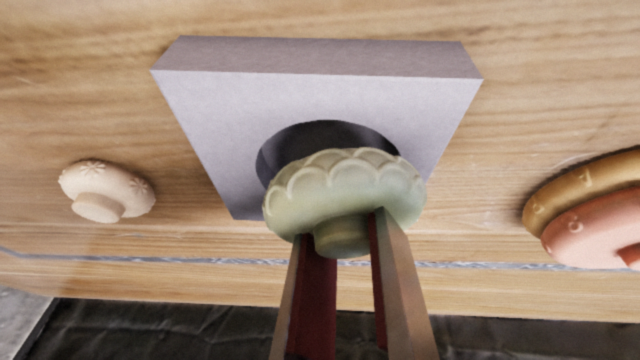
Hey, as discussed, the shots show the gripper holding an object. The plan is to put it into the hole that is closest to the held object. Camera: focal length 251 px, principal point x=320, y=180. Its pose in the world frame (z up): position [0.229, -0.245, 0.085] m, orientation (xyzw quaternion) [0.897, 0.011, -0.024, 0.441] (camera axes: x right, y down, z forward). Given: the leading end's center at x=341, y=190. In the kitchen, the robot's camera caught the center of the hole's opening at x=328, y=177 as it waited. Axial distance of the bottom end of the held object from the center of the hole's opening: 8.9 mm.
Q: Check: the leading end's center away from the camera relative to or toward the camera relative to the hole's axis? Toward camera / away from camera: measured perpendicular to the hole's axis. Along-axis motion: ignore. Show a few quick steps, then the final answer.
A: Leading end at x=341, y=190, hole at x=328, y=177
Gap along the axis ≈ 8.9 mm
Pushed straight in, it lands at x=341, y=175
Its miss has a component of 2.4 px toward the camera
Scale that way ≈ 1.32 px/mm
Offset = 2.4 / 1.32 = 1.8 mm
So: Toward
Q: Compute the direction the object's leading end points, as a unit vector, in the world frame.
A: [-0.12, 0.07, -0.99]
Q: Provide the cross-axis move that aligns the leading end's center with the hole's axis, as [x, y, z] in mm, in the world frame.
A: [-5.9, -2.0, 0.0]
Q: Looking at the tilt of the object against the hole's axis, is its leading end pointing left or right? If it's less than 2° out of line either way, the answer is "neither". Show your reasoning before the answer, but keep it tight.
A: Leading end at x=341, y=190
20 mm back along its center line: x=346, y=233
If it were straight, that would be at x=340, y=232
The difference has a component of 5.8 px right
At about 2.52 px/mm, that's 5.8 / 2.52 = 2.3 mm
Its rear end leans asin(2.3 / 20) = 7° that way, so its leading end points left
So: Left
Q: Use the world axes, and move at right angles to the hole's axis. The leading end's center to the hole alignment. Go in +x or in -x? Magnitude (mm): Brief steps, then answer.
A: Move right ≈ -6.0 mm, along [1.00, 0.03, 0.00]
Move away from the camera ≈ 1.8 mm, along [0.03, -1.00, 0.00]
x: -6.0 × 1.0 + 1.8 × 0.03 = -5.9 mm
So: 5.9 mm -x
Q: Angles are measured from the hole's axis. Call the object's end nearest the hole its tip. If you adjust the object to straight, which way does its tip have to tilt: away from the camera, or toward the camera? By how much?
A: Away from the camera, 4 degrees
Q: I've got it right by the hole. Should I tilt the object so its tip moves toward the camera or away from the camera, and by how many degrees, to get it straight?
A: Tip away from the camera, 4°
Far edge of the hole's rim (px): x=328, y=213
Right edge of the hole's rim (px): x=401, y=179
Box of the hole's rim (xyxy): [255, 119, 403, 213]
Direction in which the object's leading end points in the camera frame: [-0.06, -0.83, 0.55]
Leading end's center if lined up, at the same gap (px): x=327, y=192
